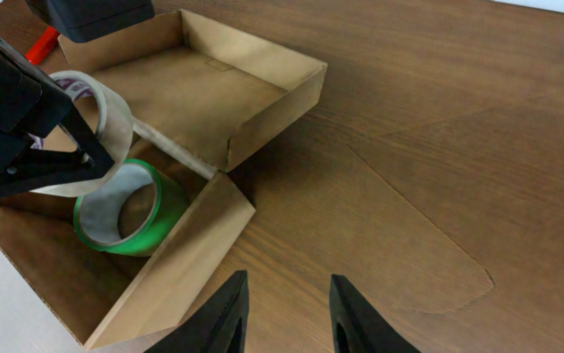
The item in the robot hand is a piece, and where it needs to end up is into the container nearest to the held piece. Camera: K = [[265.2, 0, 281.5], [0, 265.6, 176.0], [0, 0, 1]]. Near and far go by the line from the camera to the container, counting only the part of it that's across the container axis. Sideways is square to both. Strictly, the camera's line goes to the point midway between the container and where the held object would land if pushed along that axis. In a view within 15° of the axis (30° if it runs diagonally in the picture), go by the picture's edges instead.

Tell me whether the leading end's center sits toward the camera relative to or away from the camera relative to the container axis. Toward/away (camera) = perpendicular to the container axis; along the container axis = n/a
away

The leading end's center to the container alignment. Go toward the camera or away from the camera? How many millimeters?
13 mm toward

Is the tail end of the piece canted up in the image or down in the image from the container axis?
down

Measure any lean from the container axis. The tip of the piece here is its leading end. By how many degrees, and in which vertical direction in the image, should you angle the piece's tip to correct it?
10° down

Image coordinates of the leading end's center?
(83, 140)

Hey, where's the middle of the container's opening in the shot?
(77, 182)

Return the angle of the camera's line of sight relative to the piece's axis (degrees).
52

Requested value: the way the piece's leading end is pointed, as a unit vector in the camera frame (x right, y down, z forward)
[0.20, 0.22, 0.96]

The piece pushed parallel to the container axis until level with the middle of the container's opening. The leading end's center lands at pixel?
(91, 145)
